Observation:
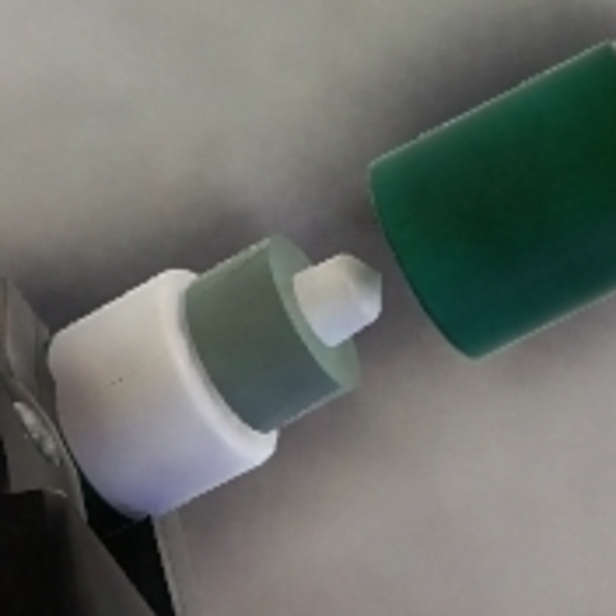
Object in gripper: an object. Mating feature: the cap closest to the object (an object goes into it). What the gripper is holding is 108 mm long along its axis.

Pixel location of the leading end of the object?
[381, 274]
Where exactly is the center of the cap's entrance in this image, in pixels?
[423, 259]
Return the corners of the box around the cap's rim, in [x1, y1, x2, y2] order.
[371, 170, 475, 354]
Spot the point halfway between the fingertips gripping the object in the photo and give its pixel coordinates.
[4, 447]
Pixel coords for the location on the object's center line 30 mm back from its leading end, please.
[95, 428]
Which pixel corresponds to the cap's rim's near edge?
[402, 271]
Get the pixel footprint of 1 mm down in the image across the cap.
12.2
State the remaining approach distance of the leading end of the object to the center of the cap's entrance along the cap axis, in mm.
3.3 mm
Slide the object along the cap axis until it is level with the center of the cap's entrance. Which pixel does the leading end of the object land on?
[415, 256]
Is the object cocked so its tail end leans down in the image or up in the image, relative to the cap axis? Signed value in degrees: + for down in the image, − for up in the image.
1
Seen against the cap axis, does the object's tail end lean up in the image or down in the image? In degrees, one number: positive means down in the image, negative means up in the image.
1
